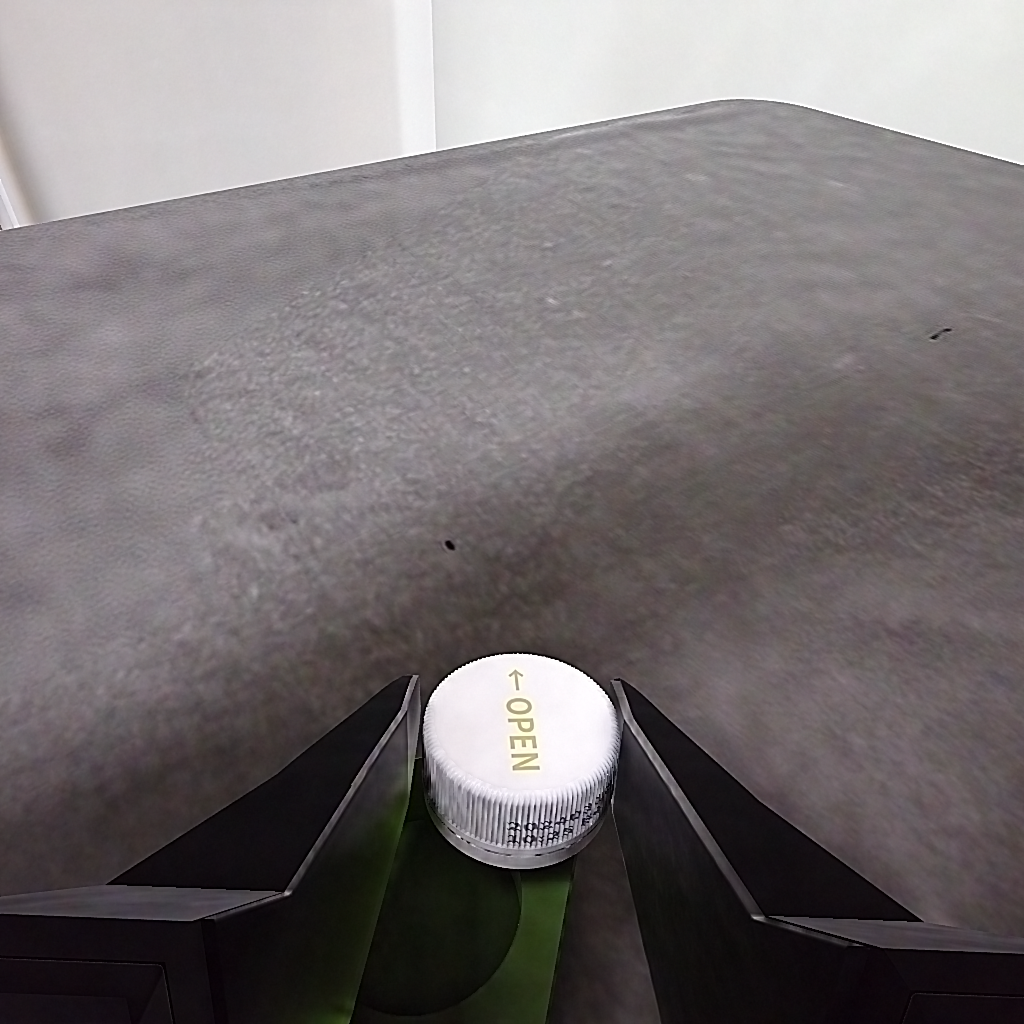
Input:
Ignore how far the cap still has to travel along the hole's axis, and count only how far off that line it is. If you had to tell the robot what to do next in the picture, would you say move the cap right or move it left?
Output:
I'd say move it left.
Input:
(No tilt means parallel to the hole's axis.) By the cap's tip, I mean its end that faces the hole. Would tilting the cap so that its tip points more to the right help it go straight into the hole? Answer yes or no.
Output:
yes
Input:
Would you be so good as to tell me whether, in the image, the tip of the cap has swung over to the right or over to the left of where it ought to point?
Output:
It has swung 3.1° over to the left.
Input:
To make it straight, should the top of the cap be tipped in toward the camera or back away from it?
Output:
It should be tipped 11.1 degrees in toward the camera.
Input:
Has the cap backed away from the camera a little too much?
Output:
Yes
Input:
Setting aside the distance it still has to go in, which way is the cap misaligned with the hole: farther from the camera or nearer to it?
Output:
Farther
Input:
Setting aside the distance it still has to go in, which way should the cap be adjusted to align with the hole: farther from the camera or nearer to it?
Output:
Nearer
